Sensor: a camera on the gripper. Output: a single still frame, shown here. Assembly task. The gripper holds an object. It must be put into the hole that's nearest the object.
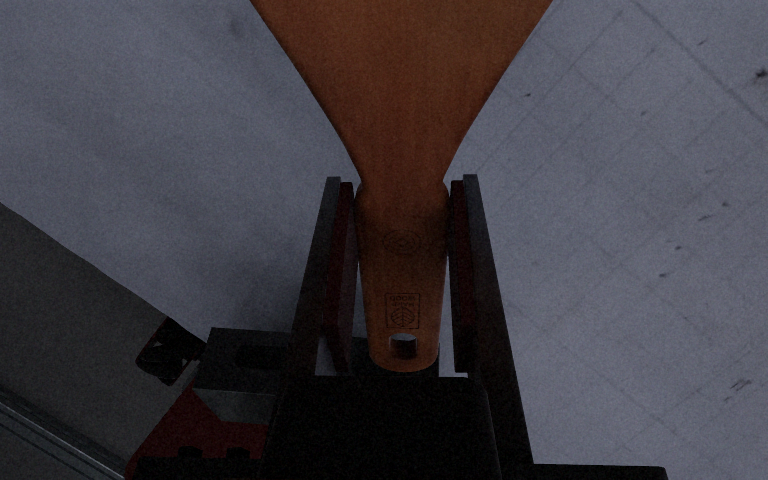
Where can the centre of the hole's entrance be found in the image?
(385, 366)
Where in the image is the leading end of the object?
(403, 364)
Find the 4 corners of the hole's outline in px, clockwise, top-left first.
(353, 352), (420, 356), (418, 380), (350, 375)
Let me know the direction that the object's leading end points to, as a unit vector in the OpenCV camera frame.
[0.03, 0.65, 0.76]
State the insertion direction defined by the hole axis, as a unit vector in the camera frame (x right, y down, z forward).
[0.04, 0.59, 0.81]
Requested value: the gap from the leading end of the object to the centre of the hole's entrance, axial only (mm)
1.6 mm
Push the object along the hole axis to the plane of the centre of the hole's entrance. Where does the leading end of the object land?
(403, 366)
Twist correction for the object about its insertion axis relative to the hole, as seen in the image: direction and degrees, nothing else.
clockwise 3°
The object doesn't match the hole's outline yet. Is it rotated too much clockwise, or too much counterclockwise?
It's rotated too much counterclockwise.
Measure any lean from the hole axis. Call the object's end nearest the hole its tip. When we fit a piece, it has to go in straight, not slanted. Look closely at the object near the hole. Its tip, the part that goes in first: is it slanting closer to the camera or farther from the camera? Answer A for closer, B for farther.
A
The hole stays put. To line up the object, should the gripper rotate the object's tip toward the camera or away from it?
Rotate the tip 4° away from the camera.
